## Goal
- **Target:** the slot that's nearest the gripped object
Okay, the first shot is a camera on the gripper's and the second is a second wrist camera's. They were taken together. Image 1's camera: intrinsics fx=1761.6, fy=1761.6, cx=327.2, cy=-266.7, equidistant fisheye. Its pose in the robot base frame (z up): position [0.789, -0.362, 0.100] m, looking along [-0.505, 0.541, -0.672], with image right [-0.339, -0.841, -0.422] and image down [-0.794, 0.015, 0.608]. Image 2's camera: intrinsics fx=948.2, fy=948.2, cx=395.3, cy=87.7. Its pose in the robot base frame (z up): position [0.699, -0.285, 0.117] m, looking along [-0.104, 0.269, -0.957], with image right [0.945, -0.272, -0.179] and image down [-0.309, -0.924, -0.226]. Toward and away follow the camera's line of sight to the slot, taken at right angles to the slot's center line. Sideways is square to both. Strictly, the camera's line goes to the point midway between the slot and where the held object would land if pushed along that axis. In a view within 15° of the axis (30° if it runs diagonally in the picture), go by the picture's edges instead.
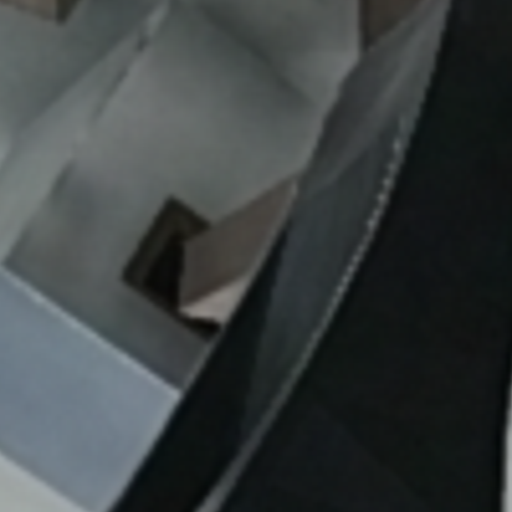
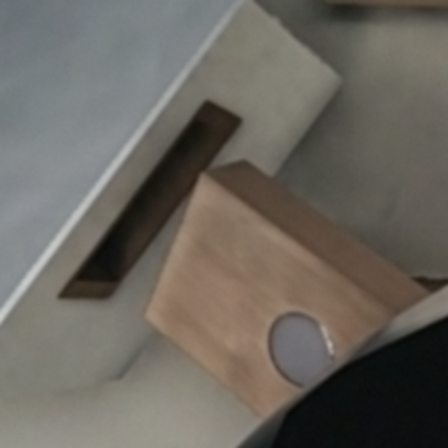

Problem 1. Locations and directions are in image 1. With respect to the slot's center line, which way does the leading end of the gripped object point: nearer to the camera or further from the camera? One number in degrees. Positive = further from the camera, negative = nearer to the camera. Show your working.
If it were straight, the gripped object would be seen about 30° from end-on
It's seen about 25° from end-on
Its rear end leans 30 - 25 = 5° nearer to the camera, so its leading end points further from the camera
=> 5
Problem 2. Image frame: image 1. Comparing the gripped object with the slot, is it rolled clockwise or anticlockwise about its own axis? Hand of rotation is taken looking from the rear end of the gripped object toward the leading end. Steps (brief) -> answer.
Across its leading end, its midline runs from [263, 329] to [270, 257]
Matched to the slot, that would run from [249, 323] to [284, 263]
So it's rolled about 25° anticlockwise
=> Anticlockwise
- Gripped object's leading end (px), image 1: [267, 293]
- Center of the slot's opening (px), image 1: [241, 304]
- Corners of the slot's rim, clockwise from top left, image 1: [183, 213], [337, 324], [300, 394], [140, 283]
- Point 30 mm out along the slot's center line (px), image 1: [393, 226]
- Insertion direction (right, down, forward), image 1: [-0.47, 0.49, 0.74]
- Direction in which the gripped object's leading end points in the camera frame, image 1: [-0.40, 0.46, 0.79]
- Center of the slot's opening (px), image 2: [155, 203]
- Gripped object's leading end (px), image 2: [192, 236]
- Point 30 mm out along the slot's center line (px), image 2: [382, 392]
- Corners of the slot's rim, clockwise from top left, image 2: [196, 118], [228, 133], [117, 282], [74, 280]
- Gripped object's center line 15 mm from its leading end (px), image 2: [305, 323]
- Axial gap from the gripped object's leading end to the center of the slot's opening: 5.5 mm
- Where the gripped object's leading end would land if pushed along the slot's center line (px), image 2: [154, 204]
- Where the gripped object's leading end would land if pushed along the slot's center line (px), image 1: [242, 305]
